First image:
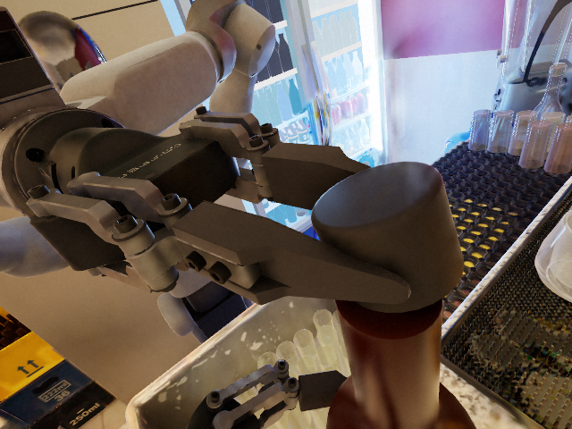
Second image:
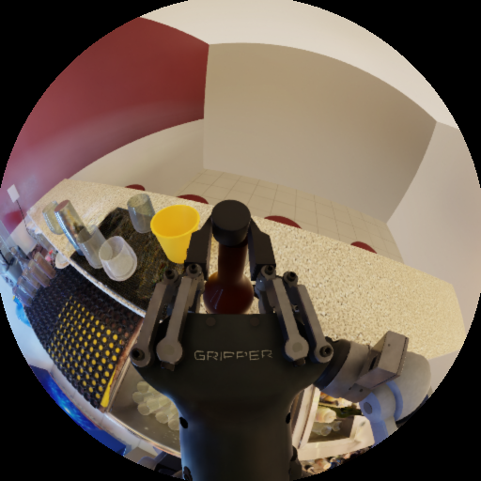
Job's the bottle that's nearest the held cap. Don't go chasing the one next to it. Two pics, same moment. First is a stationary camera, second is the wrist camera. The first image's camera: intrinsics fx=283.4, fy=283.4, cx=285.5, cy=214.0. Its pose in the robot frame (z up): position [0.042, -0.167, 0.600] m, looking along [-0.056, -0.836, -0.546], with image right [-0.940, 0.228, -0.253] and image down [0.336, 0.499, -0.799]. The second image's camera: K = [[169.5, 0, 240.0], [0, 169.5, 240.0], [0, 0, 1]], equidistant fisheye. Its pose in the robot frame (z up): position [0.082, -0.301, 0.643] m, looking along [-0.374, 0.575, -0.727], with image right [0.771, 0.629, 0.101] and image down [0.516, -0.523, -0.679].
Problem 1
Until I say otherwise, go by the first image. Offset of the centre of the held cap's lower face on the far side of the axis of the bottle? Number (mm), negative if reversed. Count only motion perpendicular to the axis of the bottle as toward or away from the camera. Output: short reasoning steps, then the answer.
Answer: The first image: bottom at [397, 266], bottle at [385, 289]
The second image: bottom at [229, 230], bottle at [234, 236]
Let g be the gap along the axis, d the offset away from the first image's camera, and s the offset to the right in the first image
s ≈ 3.7 mm
In the first image it looks 6.1 mm out along the axis: 0.63 g + 0.77 d - 0.03 s = 6.1
In the second image it looks 5.0 mm out along the axis: 0.7 g - 0.32 d + 0.64 s = 5.0
Solving: g = 5.4 mm, d = 3.6 mm
=> +3.6

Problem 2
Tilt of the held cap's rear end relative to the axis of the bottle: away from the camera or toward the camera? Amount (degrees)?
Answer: away, 5 degrees

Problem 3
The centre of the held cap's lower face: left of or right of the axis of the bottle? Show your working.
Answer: Bottom at [397, 266], bottle at [385, 289]
Gap along the axis ≈ 5.5 mm
Pushed straight on, it lands at [398, 279]
Its miss has a component of 14.0 px right
Scale that way ≈ 3.83 px/mm
Offset = 14.0 / 3.83 = 3.7 mm
=> right

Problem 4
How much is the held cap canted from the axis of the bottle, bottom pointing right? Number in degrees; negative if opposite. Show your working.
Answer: Bottom at [397, 266]
20 mm back along its center line: [373, 205]
If it were straight, that would be at [394, 206]
The difference has a component of 20.4 px left
At about 4.46 px/mm, that's 20.4 / 4.46 = 4.6 mm
Its rear end leans asin(4.6 / 20) = 13° that way, so its bottom points right
=> +13

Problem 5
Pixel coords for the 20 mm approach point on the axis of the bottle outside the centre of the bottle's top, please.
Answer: [379, 234]

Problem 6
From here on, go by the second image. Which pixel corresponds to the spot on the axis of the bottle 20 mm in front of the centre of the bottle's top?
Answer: [236, 219]

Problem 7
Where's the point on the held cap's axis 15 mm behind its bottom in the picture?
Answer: [230, 220]

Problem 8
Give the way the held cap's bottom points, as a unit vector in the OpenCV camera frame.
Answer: [-0.11, 0.48, 0.87]

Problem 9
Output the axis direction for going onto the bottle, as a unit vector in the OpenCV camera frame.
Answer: [-0.10, 0.68, 0.73]

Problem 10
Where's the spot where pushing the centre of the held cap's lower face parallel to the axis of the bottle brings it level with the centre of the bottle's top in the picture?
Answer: [229, 234]

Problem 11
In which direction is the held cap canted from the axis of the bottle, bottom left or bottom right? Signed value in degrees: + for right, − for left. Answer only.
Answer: -1
